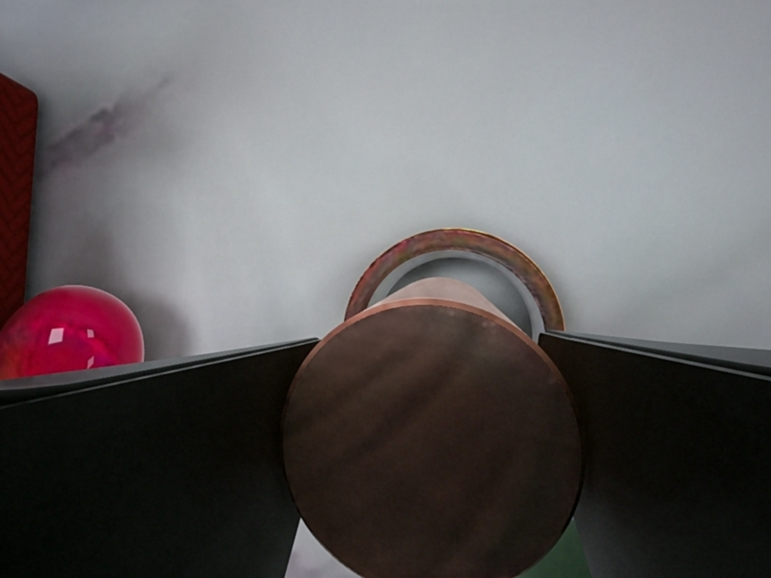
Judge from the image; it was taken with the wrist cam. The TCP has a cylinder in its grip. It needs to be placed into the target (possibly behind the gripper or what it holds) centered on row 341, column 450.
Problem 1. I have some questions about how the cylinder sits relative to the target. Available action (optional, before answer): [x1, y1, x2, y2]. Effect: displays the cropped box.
[260, 80, 640, 460]
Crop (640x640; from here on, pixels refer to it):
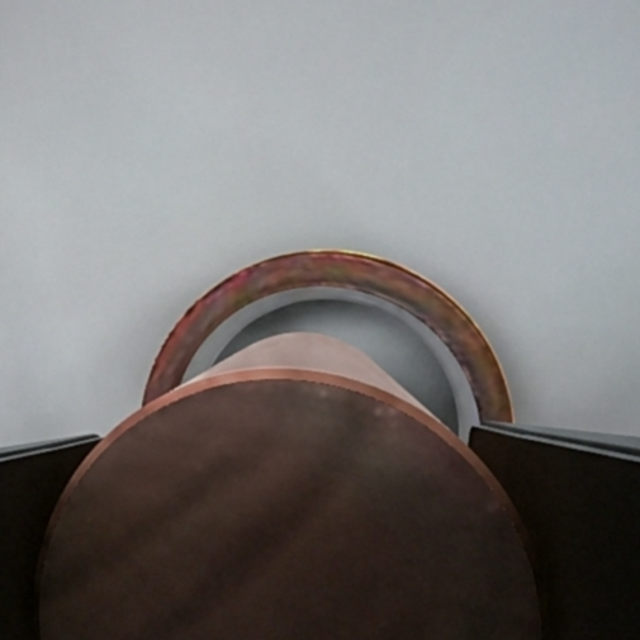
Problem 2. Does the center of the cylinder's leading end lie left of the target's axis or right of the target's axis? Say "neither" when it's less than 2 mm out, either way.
left
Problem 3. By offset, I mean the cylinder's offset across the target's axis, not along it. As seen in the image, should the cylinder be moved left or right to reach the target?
Right
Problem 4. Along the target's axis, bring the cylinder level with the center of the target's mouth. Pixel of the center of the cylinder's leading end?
[306, 422]
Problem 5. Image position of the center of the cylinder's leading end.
[301, 433]
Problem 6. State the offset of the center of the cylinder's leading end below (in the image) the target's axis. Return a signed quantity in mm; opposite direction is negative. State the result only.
-4
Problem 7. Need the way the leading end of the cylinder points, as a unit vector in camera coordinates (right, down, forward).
[0.14, -0.05, 0.99]
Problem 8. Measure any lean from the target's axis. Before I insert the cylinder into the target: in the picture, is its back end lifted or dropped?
Dropped
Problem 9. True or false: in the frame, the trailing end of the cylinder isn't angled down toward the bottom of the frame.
False
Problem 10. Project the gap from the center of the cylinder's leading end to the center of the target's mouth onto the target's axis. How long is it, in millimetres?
Hard to tell from nearly end-on: probably 28 to 49 mm. A side view would settle it.
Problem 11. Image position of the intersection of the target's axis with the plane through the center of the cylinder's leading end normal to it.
[318, 454]
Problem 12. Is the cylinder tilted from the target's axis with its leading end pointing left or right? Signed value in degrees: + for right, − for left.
-1
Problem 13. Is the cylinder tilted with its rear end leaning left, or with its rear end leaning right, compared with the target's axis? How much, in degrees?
1° right
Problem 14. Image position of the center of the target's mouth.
[320, 440]
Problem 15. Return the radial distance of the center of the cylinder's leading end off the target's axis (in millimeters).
6
